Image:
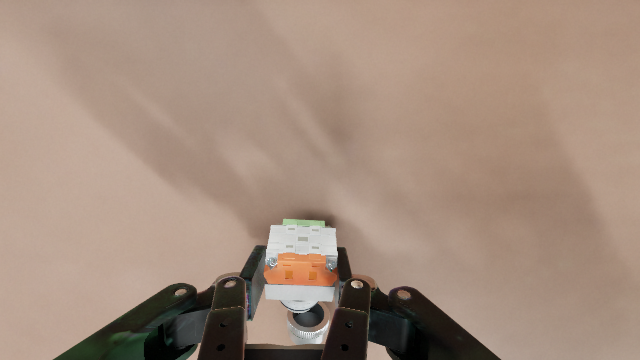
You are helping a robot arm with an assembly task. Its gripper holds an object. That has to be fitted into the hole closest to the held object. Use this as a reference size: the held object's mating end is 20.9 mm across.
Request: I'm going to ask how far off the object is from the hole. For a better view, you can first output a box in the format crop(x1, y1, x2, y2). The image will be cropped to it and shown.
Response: crop(190, 150, 400, 360)
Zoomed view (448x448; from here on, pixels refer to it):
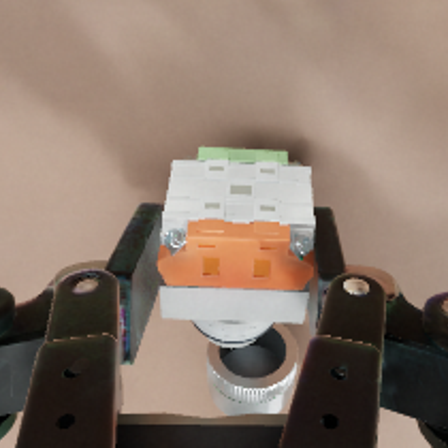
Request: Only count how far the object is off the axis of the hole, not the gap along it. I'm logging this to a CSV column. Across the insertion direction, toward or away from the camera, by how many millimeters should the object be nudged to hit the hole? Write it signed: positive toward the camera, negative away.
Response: -2.2
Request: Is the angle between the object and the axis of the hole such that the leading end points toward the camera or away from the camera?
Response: away
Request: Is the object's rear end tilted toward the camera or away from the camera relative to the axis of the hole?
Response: toward
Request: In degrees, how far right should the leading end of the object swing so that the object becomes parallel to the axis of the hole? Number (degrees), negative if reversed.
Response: 1
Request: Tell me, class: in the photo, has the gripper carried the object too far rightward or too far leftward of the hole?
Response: It has carried it too far leftward.
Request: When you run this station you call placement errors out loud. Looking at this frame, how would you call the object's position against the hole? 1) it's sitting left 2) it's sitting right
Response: 1
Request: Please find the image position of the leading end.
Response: [232, 314]
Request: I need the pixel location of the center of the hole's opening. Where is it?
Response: [252, 348]
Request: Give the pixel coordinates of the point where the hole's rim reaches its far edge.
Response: [253, 321]
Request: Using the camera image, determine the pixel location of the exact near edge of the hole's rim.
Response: [251, 378]
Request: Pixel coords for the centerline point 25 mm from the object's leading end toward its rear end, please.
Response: [236, 263]
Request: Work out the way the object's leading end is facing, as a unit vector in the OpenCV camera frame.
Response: [-0.08, 0.81, 0.59]
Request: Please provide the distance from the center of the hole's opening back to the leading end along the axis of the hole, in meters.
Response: 0.0159
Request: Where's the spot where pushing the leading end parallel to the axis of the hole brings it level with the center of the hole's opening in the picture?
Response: [231, 353]
